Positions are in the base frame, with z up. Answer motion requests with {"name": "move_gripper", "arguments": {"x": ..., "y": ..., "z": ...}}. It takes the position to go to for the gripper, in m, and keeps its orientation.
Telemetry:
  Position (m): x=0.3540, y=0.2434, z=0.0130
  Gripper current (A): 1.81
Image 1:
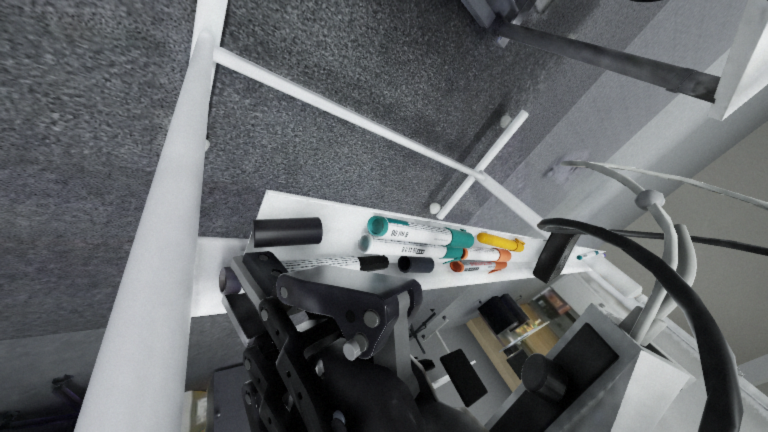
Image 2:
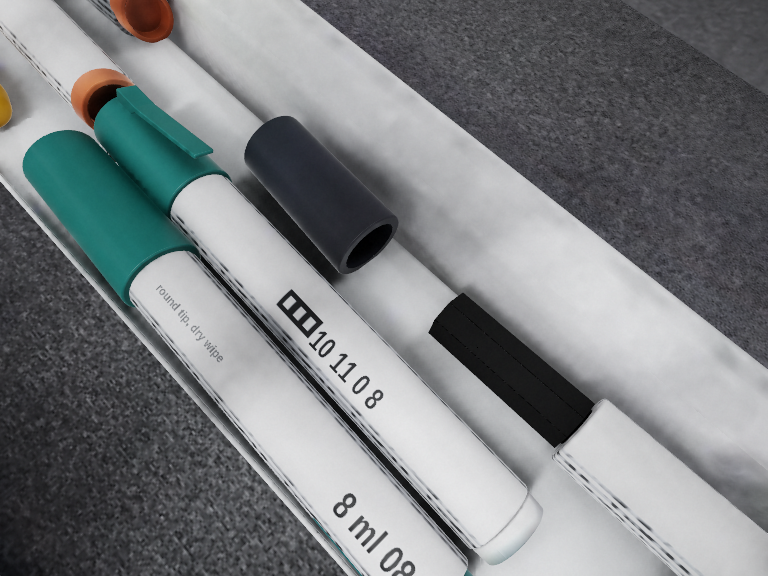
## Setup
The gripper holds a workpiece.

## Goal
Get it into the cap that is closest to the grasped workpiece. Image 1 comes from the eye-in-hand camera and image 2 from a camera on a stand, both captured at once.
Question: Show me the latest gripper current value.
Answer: 1.81 A

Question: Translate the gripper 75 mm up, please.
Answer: {"name": "move_gripper", "arguments": {"x": 0.3540, "y": 0.2434, "z": 0.0880}}
